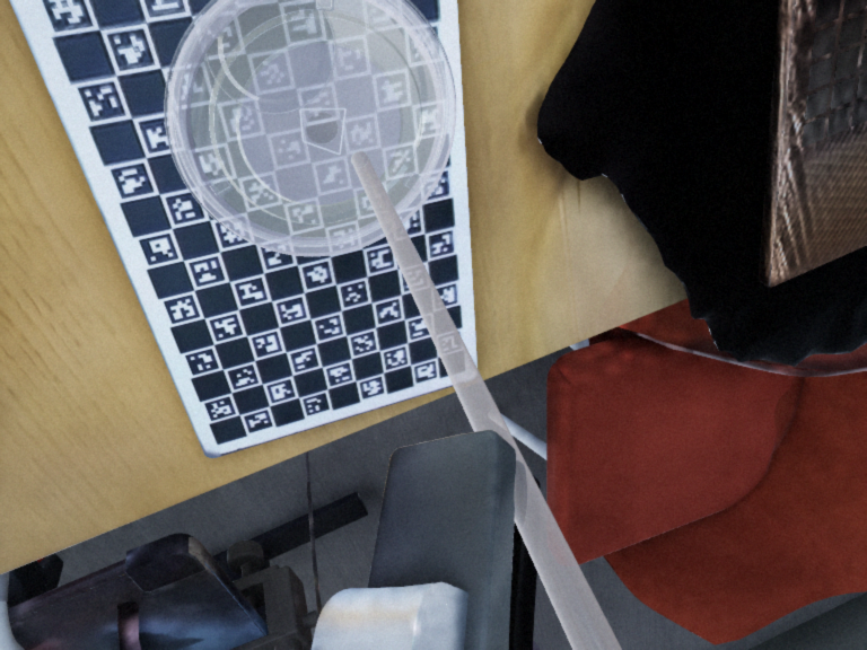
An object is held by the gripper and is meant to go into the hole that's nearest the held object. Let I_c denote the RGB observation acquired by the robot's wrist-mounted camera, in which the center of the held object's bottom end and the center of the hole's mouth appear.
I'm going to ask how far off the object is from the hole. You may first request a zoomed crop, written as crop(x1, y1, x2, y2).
crop(290, 80, 430, 220)
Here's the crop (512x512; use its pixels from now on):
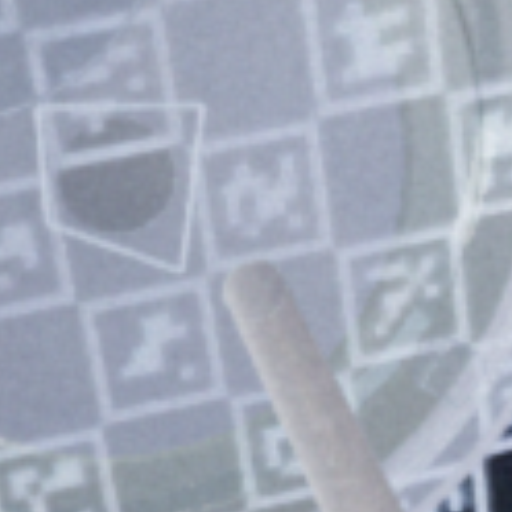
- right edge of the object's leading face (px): (287, 286)
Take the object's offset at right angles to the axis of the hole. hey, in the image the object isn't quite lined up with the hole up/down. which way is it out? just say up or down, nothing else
down
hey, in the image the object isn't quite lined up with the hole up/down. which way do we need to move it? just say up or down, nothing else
up
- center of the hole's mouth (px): (134, 180)
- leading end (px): (255, 289)
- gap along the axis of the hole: 14.6 mm
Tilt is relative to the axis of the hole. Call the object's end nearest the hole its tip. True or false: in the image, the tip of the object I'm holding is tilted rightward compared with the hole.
True
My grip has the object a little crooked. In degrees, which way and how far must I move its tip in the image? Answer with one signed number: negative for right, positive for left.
3°
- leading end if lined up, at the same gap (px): (165, 231)
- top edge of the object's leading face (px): (253, 258)
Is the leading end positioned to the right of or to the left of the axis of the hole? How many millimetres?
right, 7.9 mm
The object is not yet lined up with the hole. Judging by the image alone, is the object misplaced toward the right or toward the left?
Toward the right
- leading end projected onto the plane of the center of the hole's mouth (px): (221, 237)
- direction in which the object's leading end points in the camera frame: [-0.26, -0.56, 0.78]
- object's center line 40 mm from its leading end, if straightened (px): (368, 465)
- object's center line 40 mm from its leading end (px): (344, 473)
